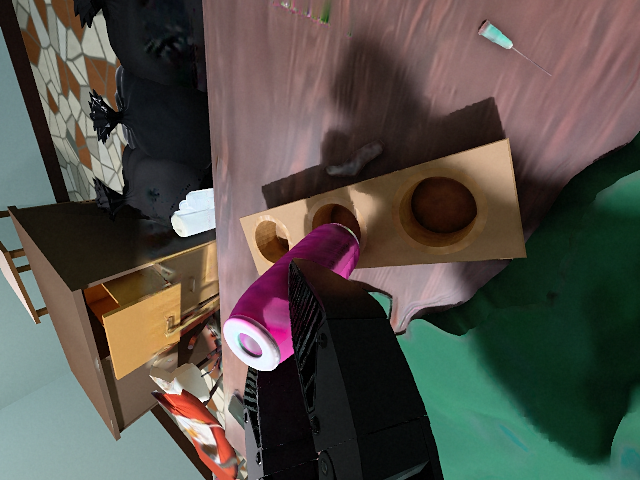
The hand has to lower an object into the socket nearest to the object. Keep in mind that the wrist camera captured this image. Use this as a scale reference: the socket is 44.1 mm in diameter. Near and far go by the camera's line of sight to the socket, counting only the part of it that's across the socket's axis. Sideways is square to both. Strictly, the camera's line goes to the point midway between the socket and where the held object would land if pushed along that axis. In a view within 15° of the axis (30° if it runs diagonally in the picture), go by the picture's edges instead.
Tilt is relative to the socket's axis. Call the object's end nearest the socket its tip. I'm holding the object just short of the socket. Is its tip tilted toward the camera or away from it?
Away from the camera.

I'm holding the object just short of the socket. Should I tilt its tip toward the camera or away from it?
Toward the camera.

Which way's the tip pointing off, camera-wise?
Away from the camera.

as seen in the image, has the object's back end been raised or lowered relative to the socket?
it's been lowered.

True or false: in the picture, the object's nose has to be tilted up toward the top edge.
False

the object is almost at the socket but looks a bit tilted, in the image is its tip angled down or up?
its tip is angled up.

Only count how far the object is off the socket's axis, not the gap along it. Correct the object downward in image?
No
